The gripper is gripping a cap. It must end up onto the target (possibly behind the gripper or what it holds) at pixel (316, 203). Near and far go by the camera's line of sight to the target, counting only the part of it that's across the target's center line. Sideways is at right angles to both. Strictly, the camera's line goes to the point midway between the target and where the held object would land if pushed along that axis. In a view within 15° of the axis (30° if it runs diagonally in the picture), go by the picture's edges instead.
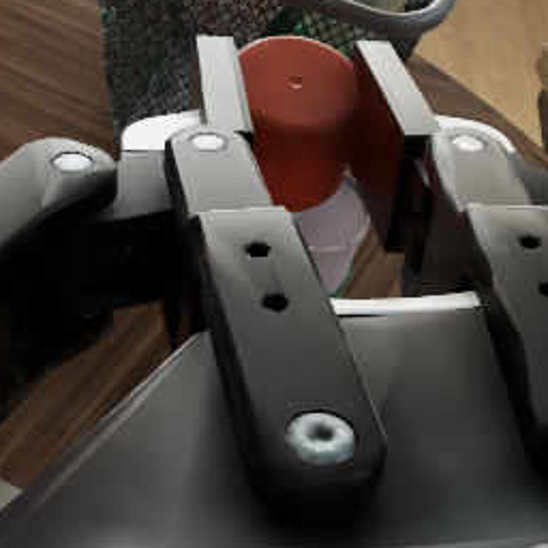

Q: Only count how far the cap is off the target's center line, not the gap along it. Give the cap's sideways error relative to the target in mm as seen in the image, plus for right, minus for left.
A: -10.2 mm
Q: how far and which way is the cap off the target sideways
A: 10.2 mm left
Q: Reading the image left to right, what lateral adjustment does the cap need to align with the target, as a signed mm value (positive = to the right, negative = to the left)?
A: +10.2 mm
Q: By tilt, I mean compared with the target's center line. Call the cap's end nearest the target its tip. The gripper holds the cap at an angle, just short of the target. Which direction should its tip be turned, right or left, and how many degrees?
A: Left, 4.0 degrees
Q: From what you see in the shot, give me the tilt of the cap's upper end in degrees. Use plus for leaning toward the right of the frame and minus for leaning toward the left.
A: -4.0°
